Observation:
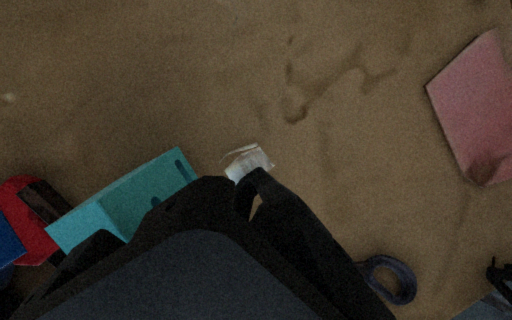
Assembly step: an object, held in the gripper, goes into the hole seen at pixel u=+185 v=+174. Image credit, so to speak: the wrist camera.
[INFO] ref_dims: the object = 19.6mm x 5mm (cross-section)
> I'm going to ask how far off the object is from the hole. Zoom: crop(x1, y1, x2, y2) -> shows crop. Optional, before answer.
crop(130, 110, 300, 280)
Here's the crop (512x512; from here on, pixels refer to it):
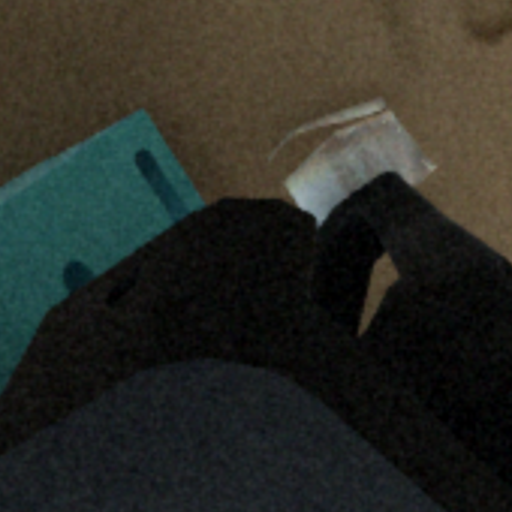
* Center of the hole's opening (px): (167,194)

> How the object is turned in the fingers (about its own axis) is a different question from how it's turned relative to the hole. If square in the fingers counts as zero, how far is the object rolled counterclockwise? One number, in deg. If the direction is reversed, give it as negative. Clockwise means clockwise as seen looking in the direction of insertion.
-7
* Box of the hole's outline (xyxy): [130, 145, 200, 244]
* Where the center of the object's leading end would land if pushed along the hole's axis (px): (178,268)

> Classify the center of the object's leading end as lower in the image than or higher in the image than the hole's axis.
Lower

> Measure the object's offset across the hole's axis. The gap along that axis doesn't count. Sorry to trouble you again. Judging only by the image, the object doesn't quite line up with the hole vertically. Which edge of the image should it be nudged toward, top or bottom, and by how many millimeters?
Top, 15.3 mm
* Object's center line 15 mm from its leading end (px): (366,170)
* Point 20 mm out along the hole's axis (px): (242,155)
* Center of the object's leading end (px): (301,209)

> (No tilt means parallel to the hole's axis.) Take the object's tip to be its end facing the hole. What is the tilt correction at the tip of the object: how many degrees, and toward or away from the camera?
14° away from the camera
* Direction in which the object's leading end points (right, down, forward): [-0.85, 0.52, 0.01]
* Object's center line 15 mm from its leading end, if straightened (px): (367,178)

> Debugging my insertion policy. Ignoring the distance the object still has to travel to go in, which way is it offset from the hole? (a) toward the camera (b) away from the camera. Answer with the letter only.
a
